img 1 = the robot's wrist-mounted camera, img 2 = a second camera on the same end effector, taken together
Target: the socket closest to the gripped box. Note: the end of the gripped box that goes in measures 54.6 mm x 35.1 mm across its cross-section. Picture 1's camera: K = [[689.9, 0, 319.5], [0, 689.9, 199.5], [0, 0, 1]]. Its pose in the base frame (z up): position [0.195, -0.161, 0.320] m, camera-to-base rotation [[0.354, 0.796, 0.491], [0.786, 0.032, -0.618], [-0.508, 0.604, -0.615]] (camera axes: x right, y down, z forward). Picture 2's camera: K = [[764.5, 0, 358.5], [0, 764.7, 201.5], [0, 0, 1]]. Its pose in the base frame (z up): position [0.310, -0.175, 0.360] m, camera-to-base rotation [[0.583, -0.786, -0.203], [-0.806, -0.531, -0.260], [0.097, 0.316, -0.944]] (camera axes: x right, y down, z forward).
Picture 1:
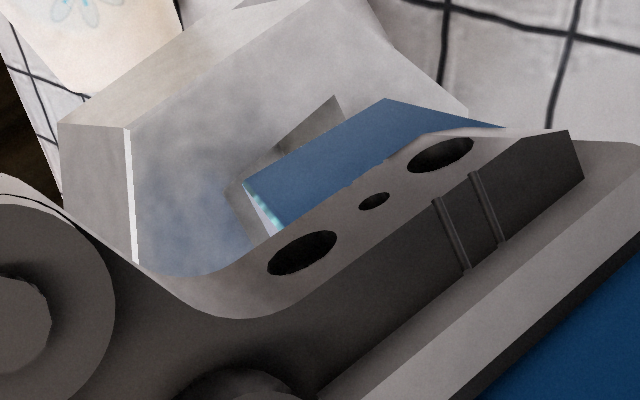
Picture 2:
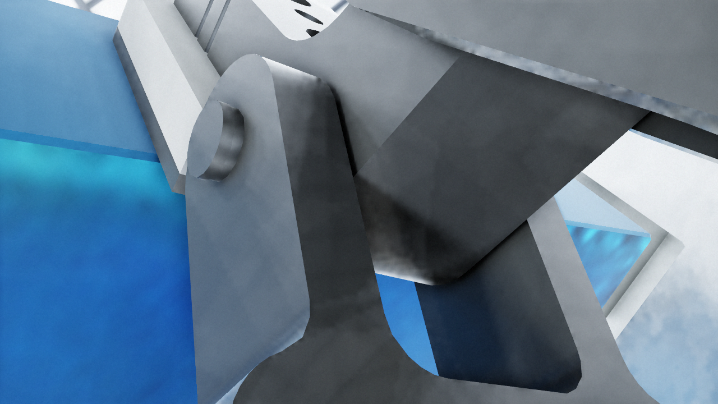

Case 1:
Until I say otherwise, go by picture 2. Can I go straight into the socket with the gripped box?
Not yet. Swing the gripped box's back end 13° up in the image and 19° away from the camera, pivoting on its leading end. Roll it 3° counterclockwise, as seen from its back end. Then slide it straight in.
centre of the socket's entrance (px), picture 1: x=331, y=236
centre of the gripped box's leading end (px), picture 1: x=362, y=243
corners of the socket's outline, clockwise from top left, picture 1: x=217, y=185, x=334, y=94, x=420, y=275, x=328, y=371
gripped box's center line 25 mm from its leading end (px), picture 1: x=404, y=281
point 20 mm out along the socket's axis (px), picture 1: x=389, y=250
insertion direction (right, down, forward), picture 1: [-0.60, -0.11, 0.79]
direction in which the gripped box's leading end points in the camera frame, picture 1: [-0.26, -0.23, 0.94]
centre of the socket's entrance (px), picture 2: x=544, y=314
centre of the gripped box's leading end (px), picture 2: x=505, y=297
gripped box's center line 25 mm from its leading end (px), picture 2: x=425, y=297
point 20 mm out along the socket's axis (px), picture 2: x=472, y=283
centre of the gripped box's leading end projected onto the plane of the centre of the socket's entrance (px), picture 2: x=543, y=314
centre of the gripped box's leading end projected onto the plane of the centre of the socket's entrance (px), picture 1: x=331, y=235

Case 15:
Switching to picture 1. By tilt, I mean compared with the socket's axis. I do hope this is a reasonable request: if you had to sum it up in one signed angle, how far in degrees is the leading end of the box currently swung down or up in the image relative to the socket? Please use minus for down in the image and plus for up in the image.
+12°

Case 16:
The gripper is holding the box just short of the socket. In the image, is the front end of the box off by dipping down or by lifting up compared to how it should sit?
up
